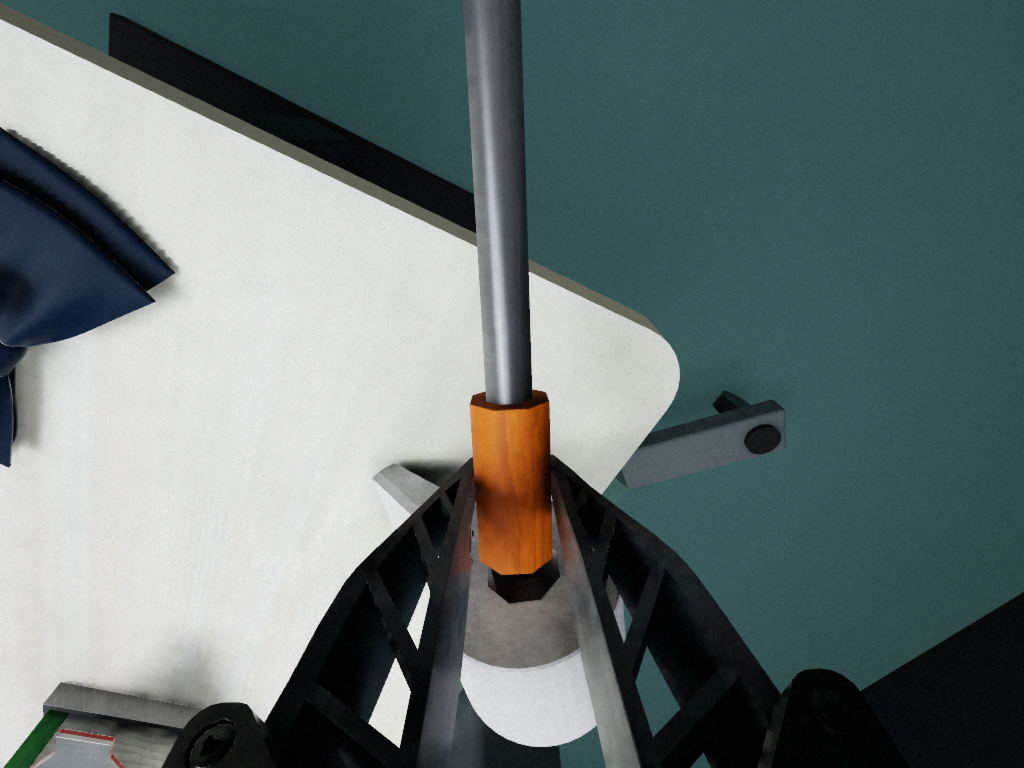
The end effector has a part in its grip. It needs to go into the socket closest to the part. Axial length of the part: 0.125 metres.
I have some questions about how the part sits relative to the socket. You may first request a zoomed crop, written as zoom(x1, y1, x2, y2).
zoom(200, 278, 690, 768)
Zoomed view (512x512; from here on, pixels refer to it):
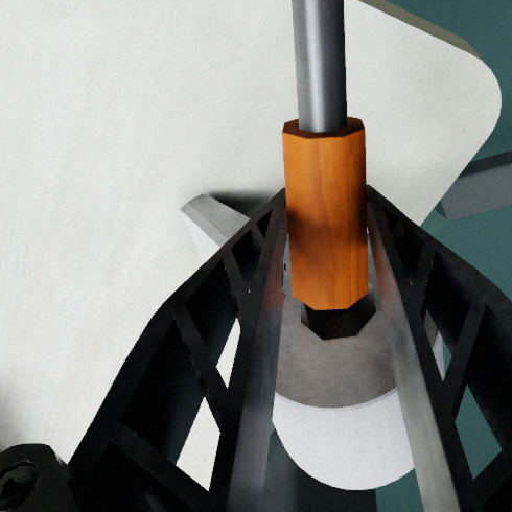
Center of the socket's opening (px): (337, 303)
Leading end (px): (330, 285)
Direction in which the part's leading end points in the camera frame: [0.04, 0.97, 0.25]
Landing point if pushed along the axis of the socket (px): (340, 325)
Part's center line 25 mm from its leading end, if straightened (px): (310, 204)
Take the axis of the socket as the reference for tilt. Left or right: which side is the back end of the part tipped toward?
Right
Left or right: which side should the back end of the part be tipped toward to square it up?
Left
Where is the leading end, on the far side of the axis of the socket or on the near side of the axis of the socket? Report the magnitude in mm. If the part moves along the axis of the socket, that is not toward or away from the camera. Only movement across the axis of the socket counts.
Near side, 6.5 mm
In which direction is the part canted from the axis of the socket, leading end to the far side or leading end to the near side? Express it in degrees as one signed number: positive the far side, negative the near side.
-14
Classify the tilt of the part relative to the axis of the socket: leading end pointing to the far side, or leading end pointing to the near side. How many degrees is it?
Near side, 14 degrees
